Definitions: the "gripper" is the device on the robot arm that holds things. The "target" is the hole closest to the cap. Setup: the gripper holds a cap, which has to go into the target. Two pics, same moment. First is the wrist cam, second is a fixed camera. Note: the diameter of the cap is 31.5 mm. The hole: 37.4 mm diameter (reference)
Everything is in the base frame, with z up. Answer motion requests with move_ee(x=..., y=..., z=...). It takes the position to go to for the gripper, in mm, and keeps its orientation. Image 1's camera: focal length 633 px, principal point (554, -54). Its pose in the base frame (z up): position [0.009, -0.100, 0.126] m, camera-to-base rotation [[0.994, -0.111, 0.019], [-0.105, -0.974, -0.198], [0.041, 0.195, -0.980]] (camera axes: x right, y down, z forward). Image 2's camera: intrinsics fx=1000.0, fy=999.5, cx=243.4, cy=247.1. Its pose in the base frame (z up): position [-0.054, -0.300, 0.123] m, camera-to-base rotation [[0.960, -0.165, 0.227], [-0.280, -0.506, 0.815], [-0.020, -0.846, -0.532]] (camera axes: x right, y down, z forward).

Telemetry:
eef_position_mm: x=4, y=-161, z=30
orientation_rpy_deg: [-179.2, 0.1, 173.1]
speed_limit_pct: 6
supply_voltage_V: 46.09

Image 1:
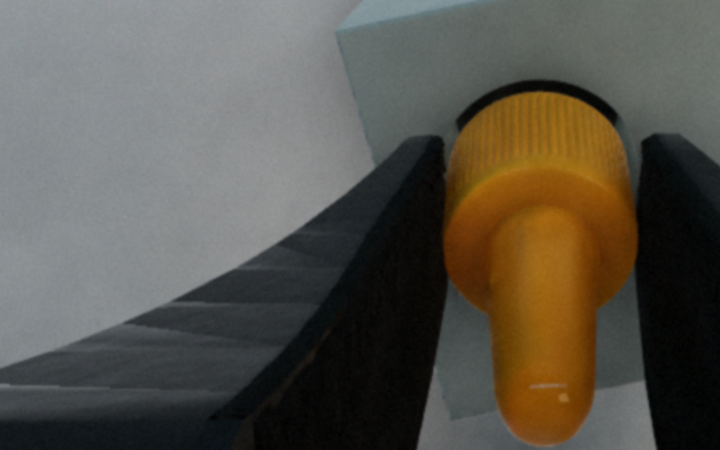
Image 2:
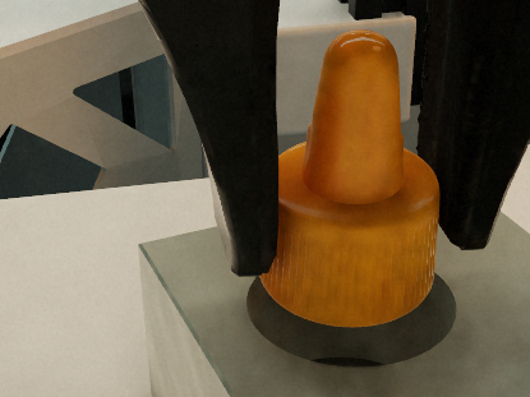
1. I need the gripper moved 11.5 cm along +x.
move_ee(x=119, y=-161, z=30)

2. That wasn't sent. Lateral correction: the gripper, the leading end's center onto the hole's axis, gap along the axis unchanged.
move_ee(x=4, y=-165, z=30)
